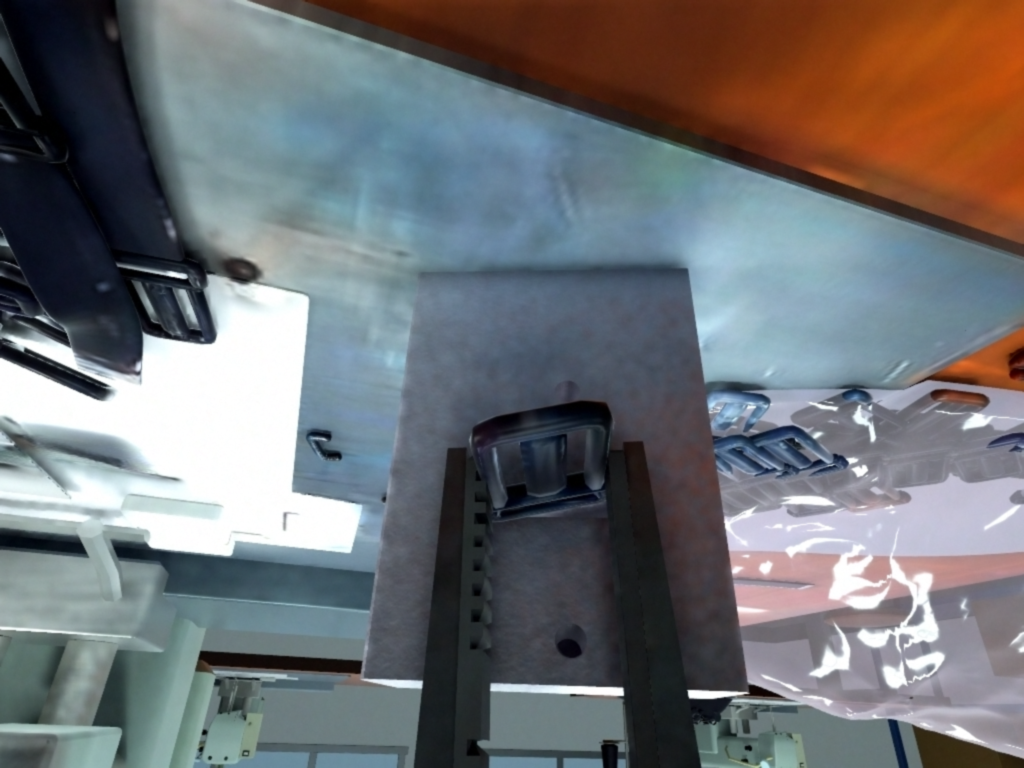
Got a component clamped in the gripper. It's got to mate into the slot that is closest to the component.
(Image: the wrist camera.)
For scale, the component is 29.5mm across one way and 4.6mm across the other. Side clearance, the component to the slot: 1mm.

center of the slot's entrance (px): (568, 503)
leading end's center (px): (547, 506)
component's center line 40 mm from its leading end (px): (541, 425)
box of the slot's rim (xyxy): [499, 488, 638, 518]
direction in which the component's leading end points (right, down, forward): [0.08, 0.50, 0.86]
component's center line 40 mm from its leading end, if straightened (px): (544, 428)
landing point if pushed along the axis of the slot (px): (547, 511)
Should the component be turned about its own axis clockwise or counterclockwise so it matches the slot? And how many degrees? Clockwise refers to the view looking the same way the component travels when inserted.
clockwise, 12°
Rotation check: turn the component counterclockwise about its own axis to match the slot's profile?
no
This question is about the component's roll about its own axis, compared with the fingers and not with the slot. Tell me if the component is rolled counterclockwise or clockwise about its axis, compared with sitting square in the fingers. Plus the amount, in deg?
counterclockwise, 9°
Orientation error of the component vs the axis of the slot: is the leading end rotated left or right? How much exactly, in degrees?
right, 1°
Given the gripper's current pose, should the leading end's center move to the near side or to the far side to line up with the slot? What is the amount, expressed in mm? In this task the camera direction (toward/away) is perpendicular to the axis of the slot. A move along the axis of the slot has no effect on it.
far side, 2.0 mm
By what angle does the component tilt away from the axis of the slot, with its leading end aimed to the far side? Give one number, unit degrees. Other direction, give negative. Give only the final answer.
-1
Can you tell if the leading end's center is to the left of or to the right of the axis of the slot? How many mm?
left, 4.8 mm
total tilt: 1°
